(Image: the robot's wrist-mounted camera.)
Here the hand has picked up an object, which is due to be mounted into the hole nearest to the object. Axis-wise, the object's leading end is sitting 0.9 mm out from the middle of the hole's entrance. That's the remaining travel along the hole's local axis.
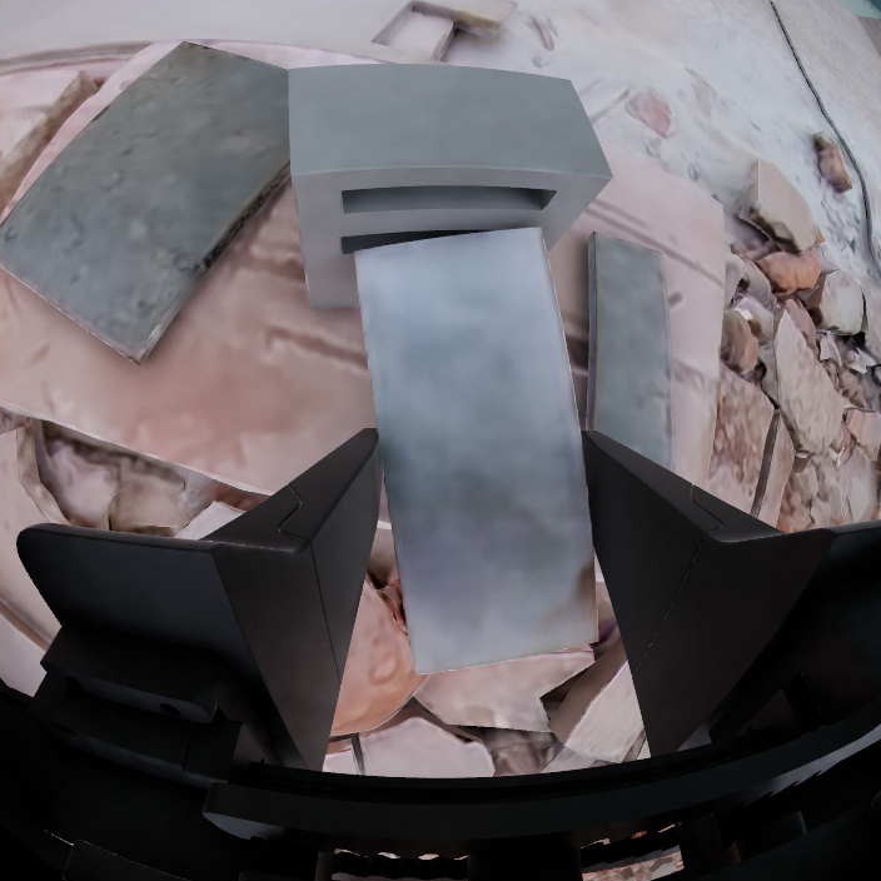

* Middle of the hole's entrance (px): (435, 239)
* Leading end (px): (447, 240)
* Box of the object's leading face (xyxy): [353, 222, 540, 262]
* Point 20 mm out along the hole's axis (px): (449, 313)
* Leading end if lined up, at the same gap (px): (436, 242)
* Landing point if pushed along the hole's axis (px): (447, 237)

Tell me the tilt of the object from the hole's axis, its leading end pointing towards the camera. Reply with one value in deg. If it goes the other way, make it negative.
1

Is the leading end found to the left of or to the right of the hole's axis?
Right

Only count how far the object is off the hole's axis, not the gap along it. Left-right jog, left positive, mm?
2.8 mm

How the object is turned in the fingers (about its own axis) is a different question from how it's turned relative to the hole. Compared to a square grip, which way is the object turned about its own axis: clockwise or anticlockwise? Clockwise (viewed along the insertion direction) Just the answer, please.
Anticlockwise

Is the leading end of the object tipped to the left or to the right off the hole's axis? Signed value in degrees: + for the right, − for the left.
1

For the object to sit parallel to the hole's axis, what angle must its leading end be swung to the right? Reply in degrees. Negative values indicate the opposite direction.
-1

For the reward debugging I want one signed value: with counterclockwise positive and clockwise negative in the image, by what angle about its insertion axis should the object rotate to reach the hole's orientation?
-15°

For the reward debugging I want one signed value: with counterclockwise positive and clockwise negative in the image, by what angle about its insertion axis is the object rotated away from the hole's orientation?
15°
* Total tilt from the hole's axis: 1°
